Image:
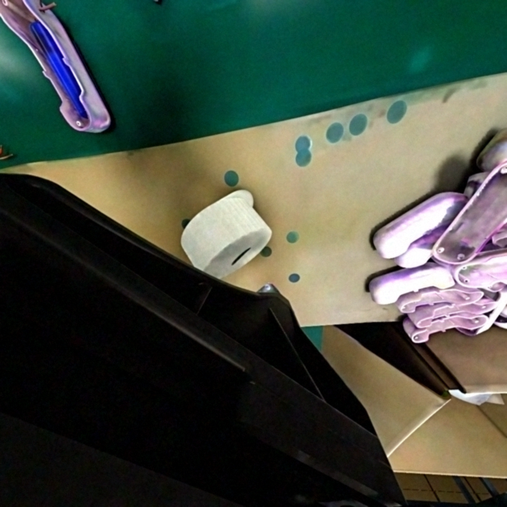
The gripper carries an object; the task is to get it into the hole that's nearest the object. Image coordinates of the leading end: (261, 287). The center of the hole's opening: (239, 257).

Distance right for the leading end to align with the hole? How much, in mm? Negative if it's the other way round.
0.4
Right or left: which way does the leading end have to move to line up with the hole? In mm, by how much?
Right, 0.4 mm
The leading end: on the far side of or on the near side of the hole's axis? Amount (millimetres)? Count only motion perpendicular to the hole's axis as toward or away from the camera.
Hard to tell from this view: somewhere between 6.0 mm to the near side and 8.0 mm to the far side. A closer look or another angle would help.
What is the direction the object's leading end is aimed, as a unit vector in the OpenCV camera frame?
[-0.59, -0.77, 0.23]
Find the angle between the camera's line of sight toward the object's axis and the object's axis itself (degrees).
88°
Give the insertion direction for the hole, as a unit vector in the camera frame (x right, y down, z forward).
[-0.58, -0.77, 0.25]
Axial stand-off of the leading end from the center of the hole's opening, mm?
32.9 mm
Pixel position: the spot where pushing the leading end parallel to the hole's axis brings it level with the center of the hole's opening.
(238, 256)
